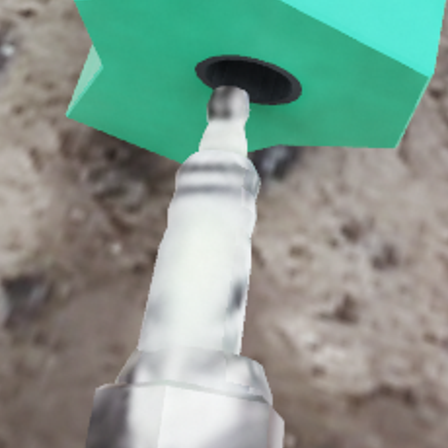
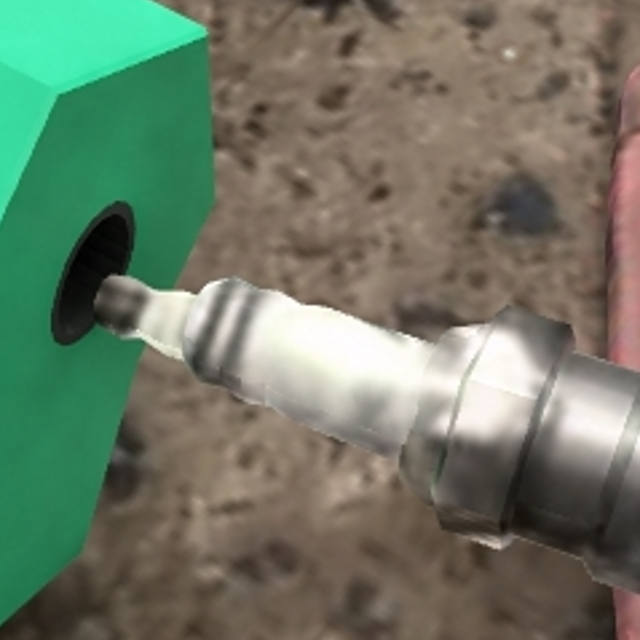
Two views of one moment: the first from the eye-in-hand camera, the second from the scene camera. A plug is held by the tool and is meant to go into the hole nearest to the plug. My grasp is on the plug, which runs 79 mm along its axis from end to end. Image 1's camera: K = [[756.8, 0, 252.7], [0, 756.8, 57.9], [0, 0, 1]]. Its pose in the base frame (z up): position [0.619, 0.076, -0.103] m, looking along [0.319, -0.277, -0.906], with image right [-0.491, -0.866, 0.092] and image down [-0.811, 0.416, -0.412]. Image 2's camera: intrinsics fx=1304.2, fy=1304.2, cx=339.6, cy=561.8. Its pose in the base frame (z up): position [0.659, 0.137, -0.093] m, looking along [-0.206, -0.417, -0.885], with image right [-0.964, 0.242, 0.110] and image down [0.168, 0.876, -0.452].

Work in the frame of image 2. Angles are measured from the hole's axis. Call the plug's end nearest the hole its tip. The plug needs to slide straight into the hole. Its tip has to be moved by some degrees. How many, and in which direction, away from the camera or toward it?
4 degrees, toward the camera.

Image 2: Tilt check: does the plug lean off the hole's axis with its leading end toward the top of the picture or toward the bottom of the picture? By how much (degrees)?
10° down

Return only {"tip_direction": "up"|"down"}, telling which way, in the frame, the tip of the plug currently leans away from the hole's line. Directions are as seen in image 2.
{"tip_direction": "down"}

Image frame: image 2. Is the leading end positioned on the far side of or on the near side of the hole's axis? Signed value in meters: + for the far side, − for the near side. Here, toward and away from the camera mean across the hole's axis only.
-0.0007

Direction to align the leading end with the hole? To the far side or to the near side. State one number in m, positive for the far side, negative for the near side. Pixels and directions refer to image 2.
0.0007

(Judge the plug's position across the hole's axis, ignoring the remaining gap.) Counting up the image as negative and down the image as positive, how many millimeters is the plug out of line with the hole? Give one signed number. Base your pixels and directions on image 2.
+1.8 mm
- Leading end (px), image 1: (229, 95)
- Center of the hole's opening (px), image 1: (248, 80)
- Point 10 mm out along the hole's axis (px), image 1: (229, 147)
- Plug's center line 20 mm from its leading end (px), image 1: (208, 234)
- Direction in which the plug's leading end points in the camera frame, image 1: [0.12, -0.83, 0.55]
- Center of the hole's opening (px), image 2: (94, 274)
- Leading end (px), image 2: (106, 301)
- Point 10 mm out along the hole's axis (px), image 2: (177, 319)
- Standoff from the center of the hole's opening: 0.0027 m
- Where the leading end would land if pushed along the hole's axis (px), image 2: (83, 288)
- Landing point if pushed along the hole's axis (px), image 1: (234, 78)

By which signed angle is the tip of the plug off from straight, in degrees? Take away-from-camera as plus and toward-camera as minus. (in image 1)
+9°

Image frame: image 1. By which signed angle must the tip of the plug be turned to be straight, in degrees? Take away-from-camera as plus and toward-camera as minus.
-9°
